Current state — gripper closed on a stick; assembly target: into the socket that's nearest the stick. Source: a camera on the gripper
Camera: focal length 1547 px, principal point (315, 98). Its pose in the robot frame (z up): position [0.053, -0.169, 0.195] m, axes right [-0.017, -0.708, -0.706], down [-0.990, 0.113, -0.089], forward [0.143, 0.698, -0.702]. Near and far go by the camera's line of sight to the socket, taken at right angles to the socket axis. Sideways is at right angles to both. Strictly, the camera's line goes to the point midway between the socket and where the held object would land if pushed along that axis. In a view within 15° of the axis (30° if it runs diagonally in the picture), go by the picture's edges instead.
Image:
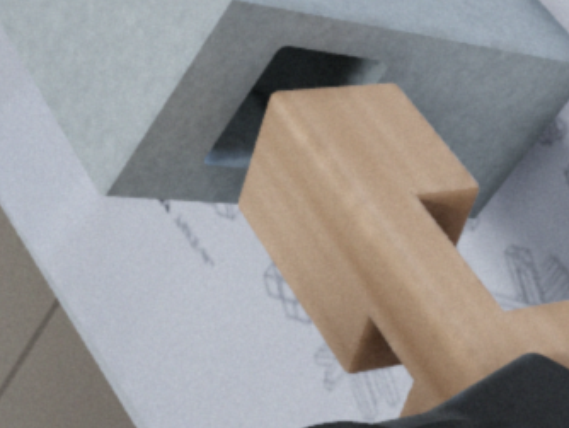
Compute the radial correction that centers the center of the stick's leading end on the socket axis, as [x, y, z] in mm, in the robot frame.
[-0.4, 0.4, -1.6]
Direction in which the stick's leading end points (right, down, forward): [-0.45, -0.59, 0.67]
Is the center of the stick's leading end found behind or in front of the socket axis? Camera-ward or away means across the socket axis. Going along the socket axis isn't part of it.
In front
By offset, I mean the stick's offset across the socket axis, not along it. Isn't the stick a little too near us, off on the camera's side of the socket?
Yes
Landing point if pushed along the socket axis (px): (290, 108)
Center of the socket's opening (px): (297, 112)
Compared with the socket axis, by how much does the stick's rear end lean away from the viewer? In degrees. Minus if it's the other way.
-7
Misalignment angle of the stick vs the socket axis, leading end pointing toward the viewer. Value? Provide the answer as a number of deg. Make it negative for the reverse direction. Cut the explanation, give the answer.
-7
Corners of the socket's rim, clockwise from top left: (281, 44), (391, 62), (311, 173), (200, 164)
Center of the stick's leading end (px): (314, 142)
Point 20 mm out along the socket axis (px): (375, 221)
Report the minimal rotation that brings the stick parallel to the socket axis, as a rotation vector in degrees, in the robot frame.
[4, -4, -4]
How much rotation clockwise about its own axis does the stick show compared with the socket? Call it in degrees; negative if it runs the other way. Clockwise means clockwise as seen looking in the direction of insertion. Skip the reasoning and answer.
-16
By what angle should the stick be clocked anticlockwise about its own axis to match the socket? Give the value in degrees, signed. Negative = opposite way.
-16
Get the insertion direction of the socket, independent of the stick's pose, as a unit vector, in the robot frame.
[0.75, 0.67, 0.00]
